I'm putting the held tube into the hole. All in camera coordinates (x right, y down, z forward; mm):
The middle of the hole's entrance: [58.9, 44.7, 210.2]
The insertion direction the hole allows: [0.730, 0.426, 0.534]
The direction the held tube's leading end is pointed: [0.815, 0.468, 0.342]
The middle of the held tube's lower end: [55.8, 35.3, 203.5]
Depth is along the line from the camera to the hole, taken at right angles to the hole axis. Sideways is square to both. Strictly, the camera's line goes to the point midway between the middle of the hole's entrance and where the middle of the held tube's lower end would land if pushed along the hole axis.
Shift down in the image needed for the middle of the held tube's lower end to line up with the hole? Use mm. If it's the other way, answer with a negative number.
6
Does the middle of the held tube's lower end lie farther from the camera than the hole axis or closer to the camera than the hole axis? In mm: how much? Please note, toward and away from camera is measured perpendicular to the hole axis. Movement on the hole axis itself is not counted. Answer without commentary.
2 mm closer
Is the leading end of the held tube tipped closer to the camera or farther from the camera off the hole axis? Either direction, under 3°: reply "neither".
Closer
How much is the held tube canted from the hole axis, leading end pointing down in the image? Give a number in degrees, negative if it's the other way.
0
